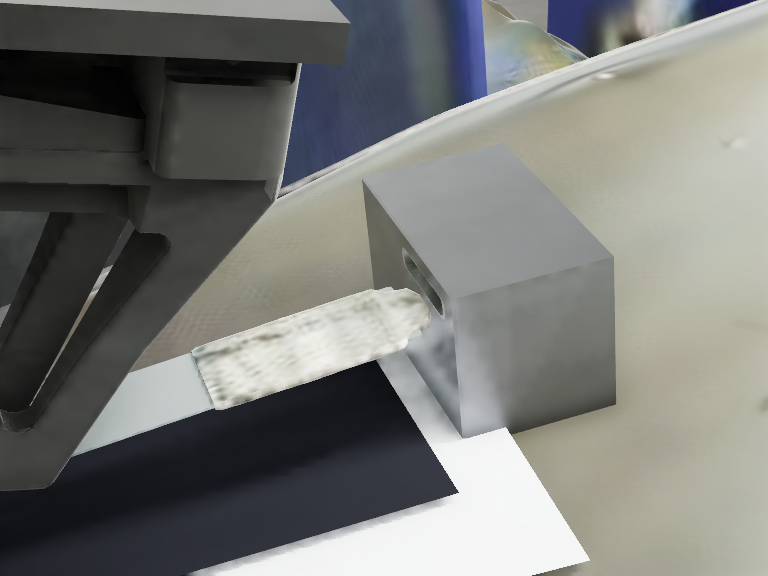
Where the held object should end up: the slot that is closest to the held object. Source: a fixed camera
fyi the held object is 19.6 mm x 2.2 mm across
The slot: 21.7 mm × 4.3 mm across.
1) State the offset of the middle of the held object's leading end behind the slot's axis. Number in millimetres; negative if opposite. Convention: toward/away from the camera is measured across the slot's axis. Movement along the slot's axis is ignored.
-7.0

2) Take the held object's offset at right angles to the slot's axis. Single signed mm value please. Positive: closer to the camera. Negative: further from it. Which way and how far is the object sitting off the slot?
7.0

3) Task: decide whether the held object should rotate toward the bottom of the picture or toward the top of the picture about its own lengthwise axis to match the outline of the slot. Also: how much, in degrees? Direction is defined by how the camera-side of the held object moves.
3 degrees up

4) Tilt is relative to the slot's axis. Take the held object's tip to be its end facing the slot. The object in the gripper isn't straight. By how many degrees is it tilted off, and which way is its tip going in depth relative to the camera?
2°, tip toward the camera

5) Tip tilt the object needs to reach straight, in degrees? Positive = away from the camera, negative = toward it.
+2°

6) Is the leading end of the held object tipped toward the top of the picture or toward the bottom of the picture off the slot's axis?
up

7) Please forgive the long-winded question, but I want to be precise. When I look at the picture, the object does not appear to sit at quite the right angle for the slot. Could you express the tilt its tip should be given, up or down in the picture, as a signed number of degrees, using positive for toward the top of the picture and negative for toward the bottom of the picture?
-4°
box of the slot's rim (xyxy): [404, 250, 442, 315]
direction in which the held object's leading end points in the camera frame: [0.93, -0.31, 0.19]
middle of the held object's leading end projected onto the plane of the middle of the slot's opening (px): (437, 302)
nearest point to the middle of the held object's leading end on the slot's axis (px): (410, 285)
